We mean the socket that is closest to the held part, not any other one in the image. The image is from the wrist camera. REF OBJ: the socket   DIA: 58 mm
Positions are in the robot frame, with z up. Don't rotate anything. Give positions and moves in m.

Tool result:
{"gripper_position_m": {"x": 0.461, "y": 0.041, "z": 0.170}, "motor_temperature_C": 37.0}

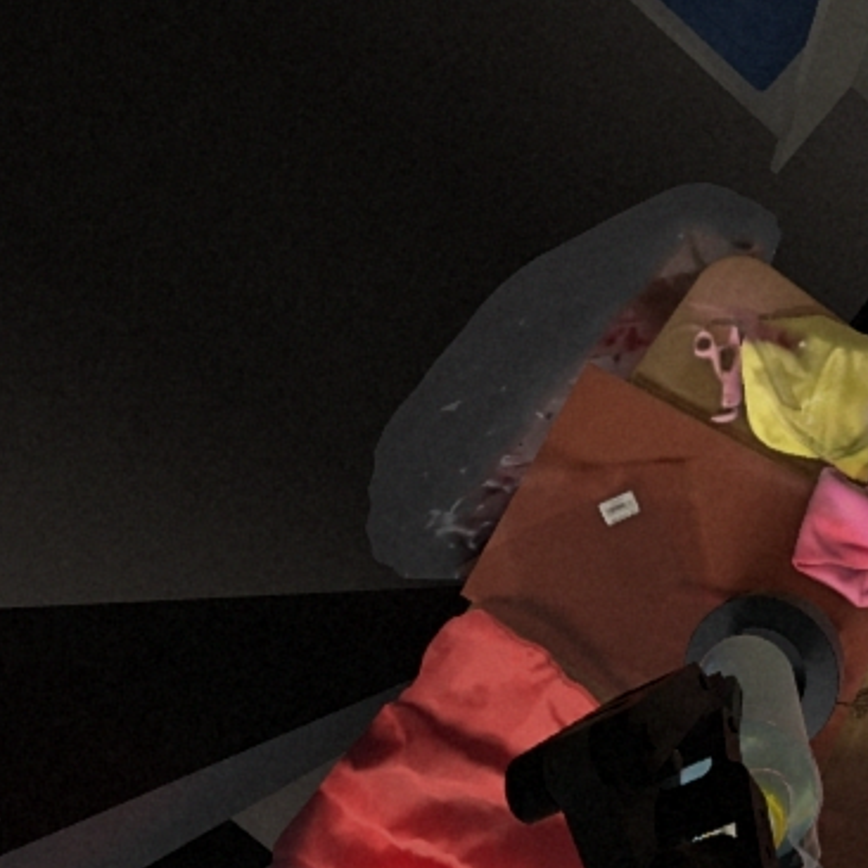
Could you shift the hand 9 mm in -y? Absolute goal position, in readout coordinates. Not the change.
{"x": 0.461, "y": 0.032, "z": 0.170}
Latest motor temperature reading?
37.0 C
